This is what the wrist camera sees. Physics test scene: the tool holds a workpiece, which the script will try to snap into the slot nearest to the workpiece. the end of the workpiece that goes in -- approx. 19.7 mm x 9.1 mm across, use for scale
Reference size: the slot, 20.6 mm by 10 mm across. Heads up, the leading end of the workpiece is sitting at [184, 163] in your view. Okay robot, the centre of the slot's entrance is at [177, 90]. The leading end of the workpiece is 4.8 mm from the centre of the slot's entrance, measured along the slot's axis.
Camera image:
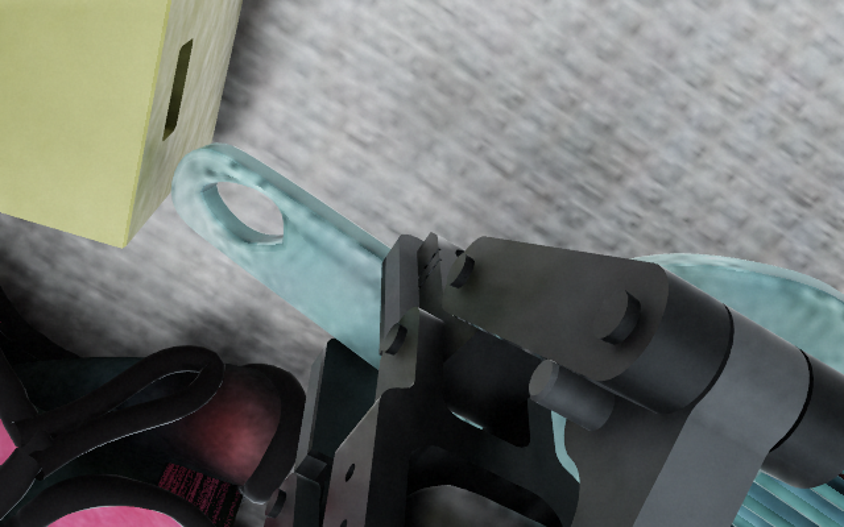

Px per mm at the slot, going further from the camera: 1.1
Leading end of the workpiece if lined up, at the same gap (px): [200, 97]
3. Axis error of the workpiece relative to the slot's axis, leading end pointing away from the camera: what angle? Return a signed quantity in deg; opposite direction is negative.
7.1
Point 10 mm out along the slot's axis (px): [225, 105]
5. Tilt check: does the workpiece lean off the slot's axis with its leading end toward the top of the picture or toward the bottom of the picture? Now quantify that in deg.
Up, 18.1°
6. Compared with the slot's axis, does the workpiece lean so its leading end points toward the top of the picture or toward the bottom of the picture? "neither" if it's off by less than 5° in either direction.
Up
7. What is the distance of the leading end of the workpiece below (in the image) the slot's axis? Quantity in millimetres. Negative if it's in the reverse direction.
14
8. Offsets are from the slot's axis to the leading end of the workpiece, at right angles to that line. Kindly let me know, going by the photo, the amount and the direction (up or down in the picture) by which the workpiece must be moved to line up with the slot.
Up, 14 mm
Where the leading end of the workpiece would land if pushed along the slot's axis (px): [161, 156]
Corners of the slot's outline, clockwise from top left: [180, 47], [194, 37], [175, 129], [161, 143]
